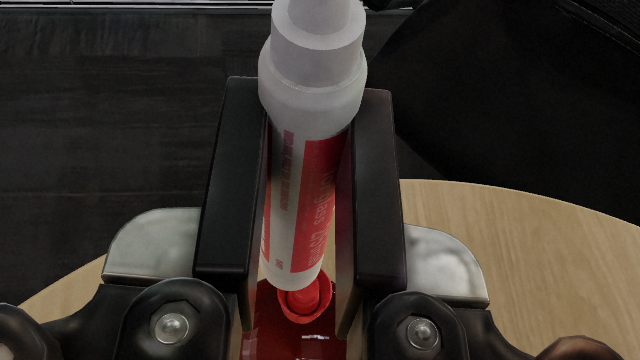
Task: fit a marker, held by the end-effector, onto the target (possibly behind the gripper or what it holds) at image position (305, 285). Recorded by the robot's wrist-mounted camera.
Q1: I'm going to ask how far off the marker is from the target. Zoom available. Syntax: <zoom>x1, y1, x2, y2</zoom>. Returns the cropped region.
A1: <zoom>240, 200, 350, 310</zoom>
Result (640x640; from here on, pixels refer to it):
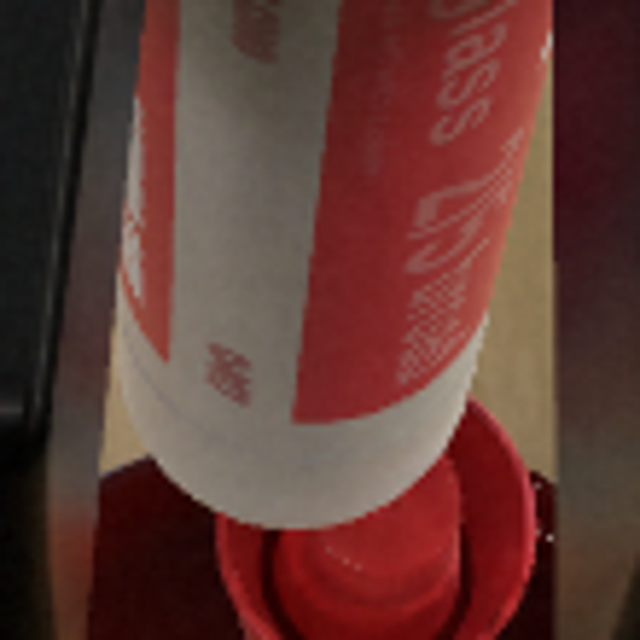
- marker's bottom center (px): [294, 364]
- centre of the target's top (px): [382, 500]
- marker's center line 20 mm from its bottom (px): [311, 219]
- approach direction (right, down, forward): [-0.08, 0.43, 0.90]
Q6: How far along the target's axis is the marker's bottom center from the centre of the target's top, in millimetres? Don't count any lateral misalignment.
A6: Unclear from nearly end-on: roughly 5 to 24 mm. A side view would settle it.
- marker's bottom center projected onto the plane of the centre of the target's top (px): [287, 443]
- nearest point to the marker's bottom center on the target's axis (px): [397, 425]
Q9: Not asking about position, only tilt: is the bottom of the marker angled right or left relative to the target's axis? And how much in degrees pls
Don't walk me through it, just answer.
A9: 0.6° left
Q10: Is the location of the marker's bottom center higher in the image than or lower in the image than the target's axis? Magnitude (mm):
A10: 3.1 mm higher
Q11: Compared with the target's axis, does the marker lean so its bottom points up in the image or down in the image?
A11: down
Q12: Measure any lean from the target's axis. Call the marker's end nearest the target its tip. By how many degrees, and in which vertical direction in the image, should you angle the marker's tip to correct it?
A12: 2.8° up
